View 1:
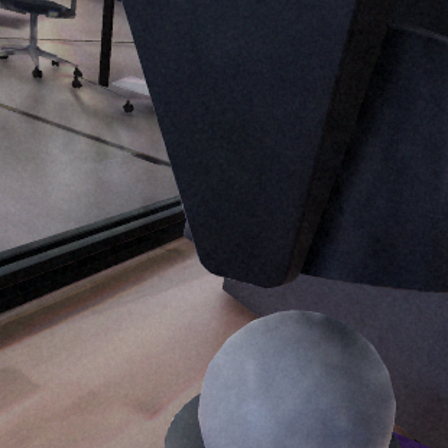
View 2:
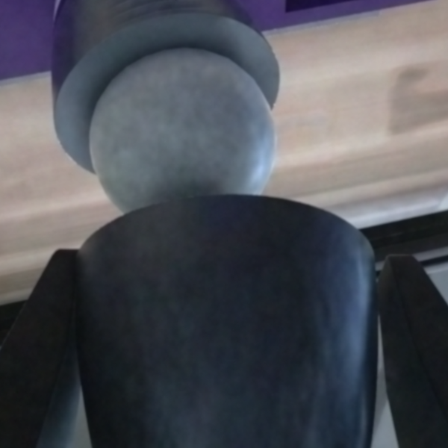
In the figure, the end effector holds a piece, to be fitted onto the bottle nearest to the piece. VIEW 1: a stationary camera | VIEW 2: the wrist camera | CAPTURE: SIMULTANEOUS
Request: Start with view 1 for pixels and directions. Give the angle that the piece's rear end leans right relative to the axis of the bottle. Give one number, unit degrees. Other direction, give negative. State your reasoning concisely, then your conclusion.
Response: Leading end at (331, 257)
20 mm back along its center line: (356, 124)
If it were straight, that would be at (364, 127)
The difference has a component of 9.4 px left
At about 7.02 px/mm, that's 9.4 / 7.02 = 1.3 mm
Its rear end leans asin(1.3 / 20) = 4° that way, so its leading end points right
Final answer: -4
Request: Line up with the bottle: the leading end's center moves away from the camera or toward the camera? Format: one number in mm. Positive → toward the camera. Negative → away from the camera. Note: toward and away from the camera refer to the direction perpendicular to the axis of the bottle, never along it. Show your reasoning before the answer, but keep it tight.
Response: View 1: leading end at (331, 257), bottle at (317, 325)
View 2: leading end at (223, 273), bottle at (205, 211)
Let g be the gap along the axis, d the offset away from view 1's camera, and s the offset to the right in view 1
s ≈ -0.5 mm
In view 1 it looks 10.5 mm out along the axis: 0.89 g + 0.46 d = 10.5
In view 2 it looks -0.3 mm across the axis (right is positive): -0.99 d - 0.11 s = -0.3
Solving: g = 11.6 mm, d = 0.4 mm
Final answer: 0.4
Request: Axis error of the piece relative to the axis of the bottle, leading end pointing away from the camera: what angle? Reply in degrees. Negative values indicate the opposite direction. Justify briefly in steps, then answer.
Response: If it were straight, the piece would be seen about 69° from end-on
It's seen about 83° from end-on
Its rear end leans 83 - 69 = 14° away from the camera, so its leading end points toward the camera
Final answer: -14
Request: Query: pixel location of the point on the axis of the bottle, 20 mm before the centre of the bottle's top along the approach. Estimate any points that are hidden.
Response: (347, 208)
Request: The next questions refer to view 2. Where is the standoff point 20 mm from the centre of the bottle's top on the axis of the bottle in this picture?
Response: (239, 319)
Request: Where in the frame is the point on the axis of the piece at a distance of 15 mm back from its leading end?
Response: (227, 376)
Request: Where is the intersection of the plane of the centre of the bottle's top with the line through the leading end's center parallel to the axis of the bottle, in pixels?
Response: (204, 213)
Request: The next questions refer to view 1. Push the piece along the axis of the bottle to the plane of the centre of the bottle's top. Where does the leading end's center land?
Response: (314, 323)
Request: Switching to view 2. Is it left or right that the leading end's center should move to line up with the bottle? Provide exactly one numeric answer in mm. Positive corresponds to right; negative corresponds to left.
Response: 0.3
